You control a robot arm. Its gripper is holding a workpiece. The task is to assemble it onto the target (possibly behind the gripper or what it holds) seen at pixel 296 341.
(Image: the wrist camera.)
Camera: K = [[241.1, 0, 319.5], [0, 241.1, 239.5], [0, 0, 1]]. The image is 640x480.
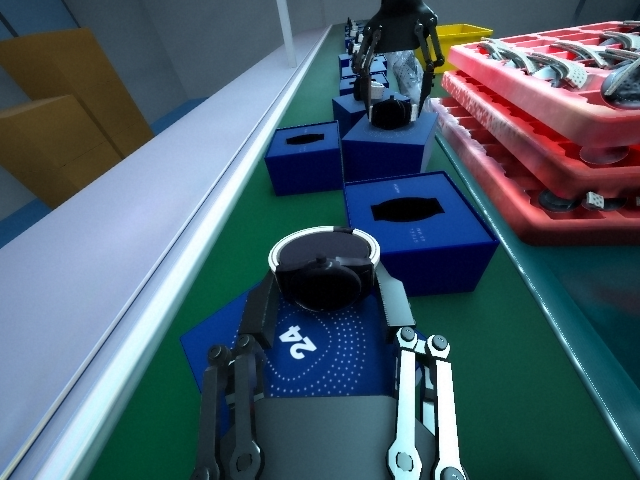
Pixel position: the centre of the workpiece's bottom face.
[328, 308]
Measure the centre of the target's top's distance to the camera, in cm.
17.6 cm
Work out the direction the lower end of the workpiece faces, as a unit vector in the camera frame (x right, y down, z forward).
[0.11, 0.78, 0.62]
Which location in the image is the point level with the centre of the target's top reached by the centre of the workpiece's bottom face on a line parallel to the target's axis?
[330, 317]
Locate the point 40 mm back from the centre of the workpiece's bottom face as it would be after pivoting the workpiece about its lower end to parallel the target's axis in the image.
[319, 271]
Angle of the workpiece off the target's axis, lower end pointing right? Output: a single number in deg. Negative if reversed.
-4
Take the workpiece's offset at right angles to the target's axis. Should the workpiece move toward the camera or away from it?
toward
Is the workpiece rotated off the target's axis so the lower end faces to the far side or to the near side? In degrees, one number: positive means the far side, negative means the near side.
-5
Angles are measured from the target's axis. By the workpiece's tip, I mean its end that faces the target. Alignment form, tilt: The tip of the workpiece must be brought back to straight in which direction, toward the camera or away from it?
The tip must be brought back 5° away from the camera.
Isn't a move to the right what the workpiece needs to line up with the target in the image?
No
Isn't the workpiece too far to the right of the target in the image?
Yes
